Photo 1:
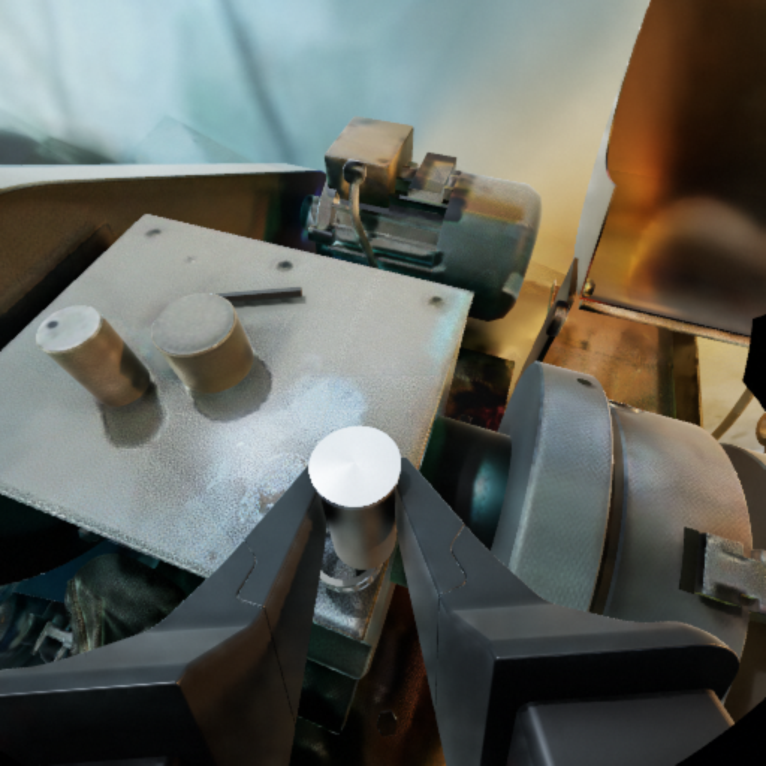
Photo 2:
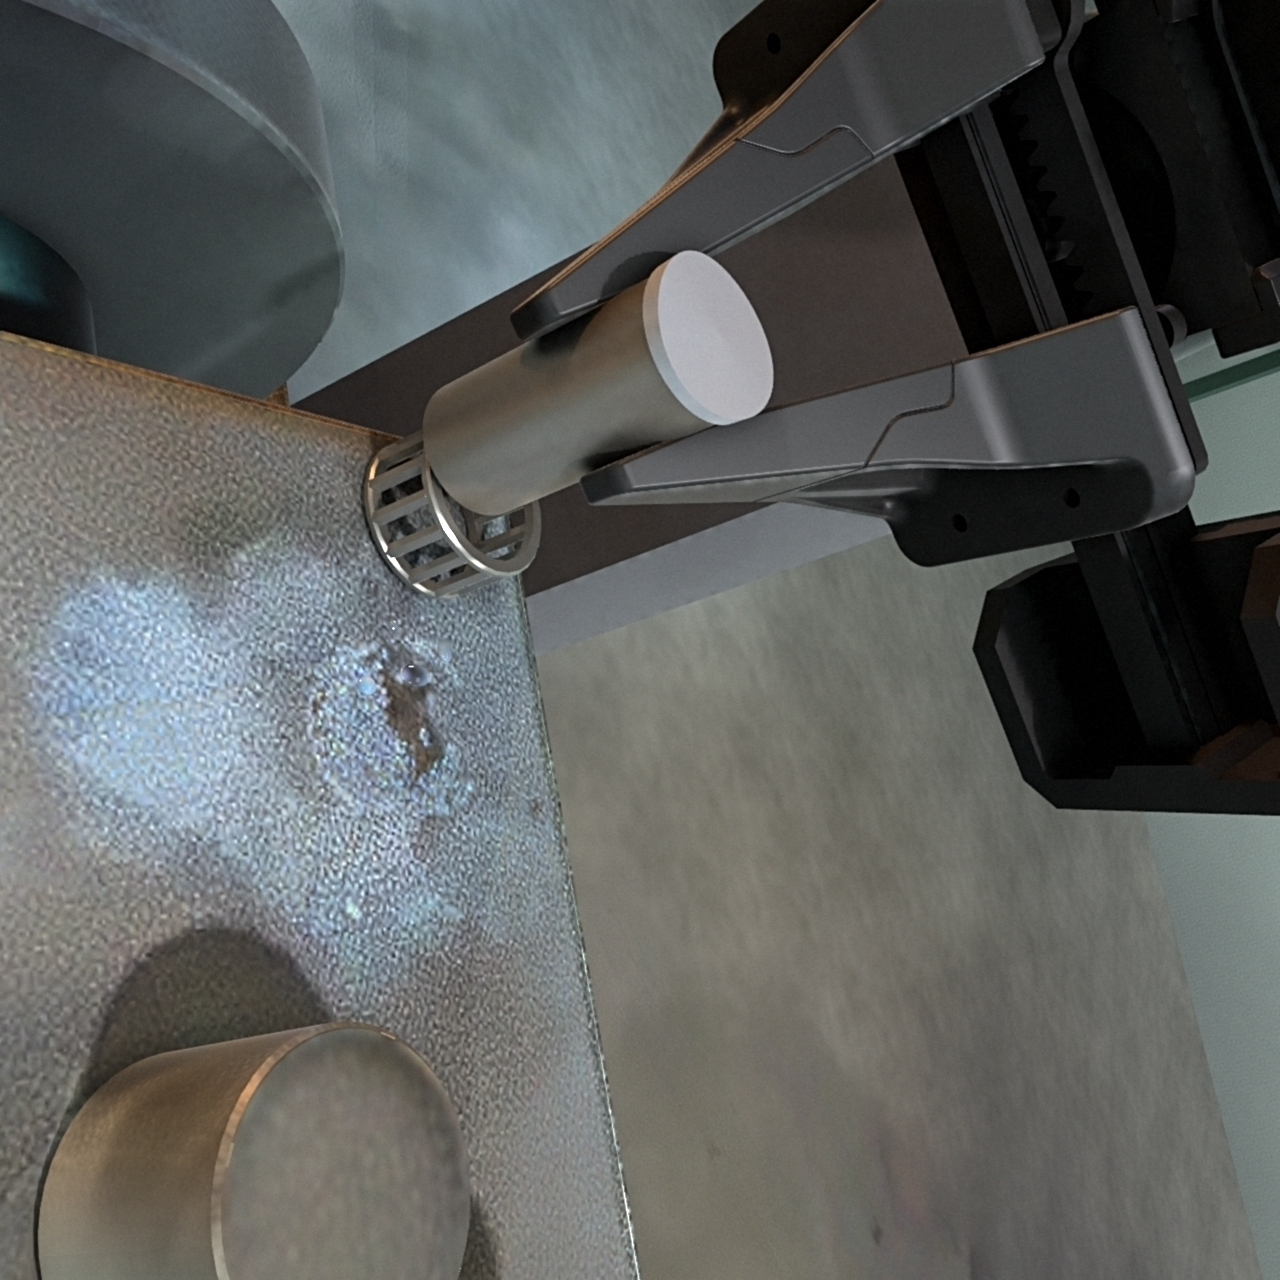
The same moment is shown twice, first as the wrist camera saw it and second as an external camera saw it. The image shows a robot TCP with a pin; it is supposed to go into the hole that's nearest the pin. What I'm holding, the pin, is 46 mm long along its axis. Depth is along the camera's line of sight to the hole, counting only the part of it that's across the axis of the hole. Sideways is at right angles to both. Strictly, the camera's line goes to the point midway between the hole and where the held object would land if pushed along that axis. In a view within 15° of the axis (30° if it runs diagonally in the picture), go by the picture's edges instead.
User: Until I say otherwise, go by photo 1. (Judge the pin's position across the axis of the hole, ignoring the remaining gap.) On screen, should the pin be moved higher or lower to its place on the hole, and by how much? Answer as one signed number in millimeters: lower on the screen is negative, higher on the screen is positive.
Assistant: -1.8 mm
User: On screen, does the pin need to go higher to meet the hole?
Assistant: No
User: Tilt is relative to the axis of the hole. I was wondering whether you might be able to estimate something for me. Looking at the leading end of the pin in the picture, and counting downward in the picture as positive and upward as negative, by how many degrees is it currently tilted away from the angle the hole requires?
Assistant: +8°
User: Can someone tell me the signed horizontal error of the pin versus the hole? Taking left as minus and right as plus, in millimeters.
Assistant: +6.3 mm
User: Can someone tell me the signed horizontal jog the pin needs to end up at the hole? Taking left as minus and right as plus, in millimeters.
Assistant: -6.3 mm
